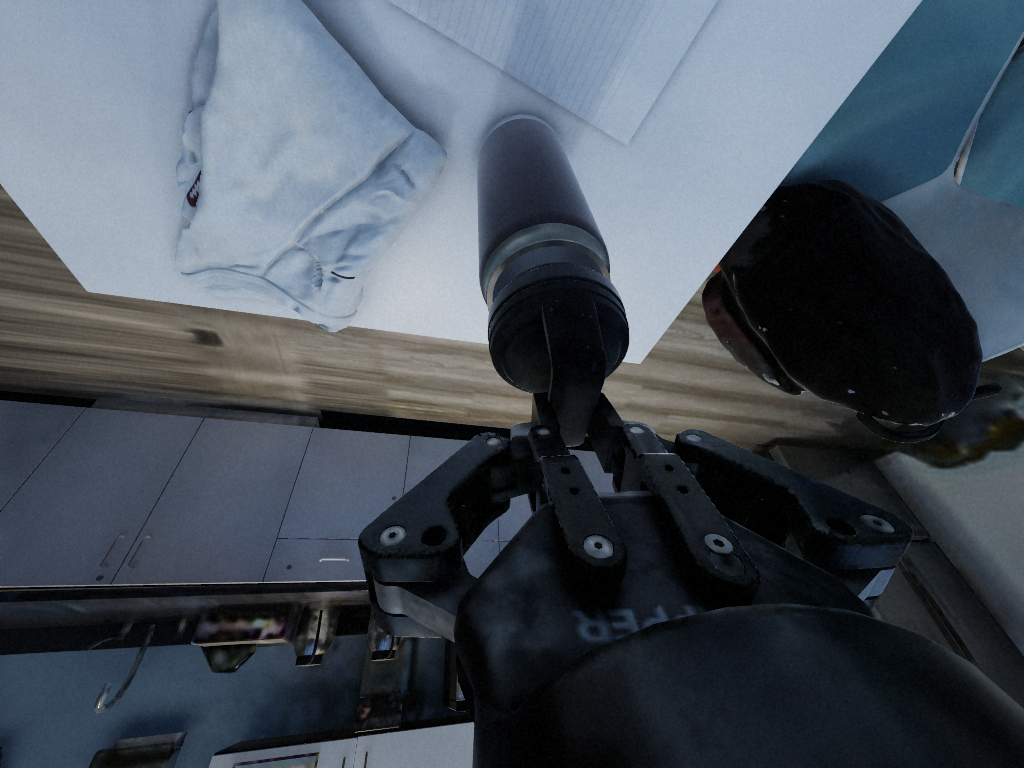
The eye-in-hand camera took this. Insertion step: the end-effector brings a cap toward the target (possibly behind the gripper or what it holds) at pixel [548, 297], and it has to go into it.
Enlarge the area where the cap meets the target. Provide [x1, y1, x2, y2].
[440, 200, 720, 480]
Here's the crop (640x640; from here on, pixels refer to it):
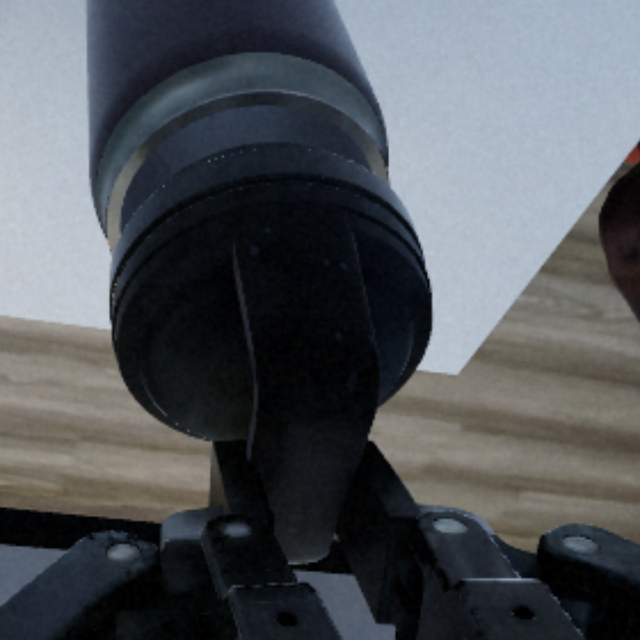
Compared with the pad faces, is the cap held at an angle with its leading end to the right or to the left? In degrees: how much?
0°
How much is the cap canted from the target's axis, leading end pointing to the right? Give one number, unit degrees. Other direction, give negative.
2
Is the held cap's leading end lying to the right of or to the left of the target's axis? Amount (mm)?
0.7 mm right
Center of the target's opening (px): (247, 223)
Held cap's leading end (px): (258, 261)
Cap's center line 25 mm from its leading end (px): (269, 329)
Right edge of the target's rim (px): (377, 192)
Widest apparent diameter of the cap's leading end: 272 px
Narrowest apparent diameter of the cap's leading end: 207 px
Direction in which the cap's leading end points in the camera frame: [-0.04, -0.78, 0.63]
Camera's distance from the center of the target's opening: 23.0 cm
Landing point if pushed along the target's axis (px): (249, 220)
